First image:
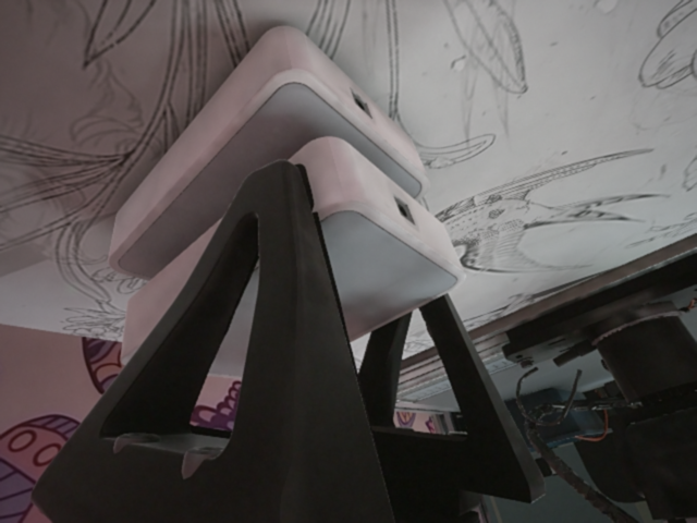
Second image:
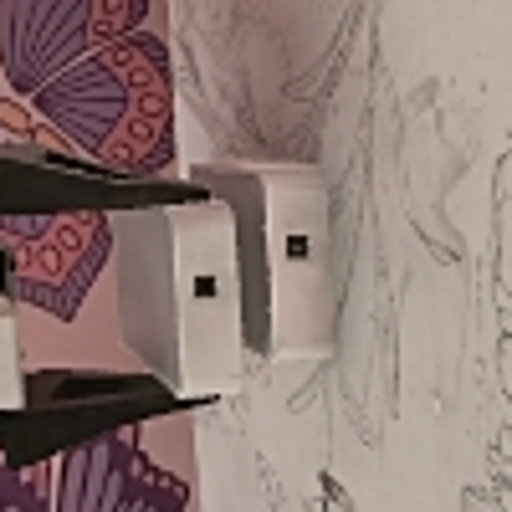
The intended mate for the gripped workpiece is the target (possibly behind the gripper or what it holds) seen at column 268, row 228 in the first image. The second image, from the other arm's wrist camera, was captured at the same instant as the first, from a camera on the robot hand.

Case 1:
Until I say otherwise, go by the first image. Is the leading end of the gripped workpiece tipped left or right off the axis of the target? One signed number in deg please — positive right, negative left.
-1
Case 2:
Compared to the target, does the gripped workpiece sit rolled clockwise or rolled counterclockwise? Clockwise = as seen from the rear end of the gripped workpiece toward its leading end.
Clockwise
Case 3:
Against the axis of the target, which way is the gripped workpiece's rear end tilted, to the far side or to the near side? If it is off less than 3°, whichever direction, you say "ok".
ok
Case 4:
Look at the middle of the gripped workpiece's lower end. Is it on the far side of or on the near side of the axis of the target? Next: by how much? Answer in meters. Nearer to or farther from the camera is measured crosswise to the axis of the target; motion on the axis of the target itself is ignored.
Far side, 0.0098 m
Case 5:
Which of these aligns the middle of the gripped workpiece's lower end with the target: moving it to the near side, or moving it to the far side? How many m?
Near side, 0.0098 m
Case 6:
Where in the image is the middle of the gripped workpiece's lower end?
(286, 265)
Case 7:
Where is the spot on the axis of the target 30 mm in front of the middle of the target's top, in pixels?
(276, 306)
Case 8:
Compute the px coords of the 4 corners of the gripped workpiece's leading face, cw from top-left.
(119, 304), (326, 121), (449, 227), (267, 336)
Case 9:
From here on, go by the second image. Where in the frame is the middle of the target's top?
(226, 253)
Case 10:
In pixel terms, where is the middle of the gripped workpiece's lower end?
(200, 279)
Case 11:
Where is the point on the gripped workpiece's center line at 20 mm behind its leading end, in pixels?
(148, 283)
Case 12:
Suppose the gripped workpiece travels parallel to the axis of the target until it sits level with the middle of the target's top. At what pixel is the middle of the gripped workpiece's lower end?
(224, 278)
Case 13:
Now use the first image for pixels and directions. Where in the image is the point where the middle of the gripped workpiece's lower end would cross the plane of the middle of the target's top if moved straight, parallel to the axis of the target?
(284, 244)
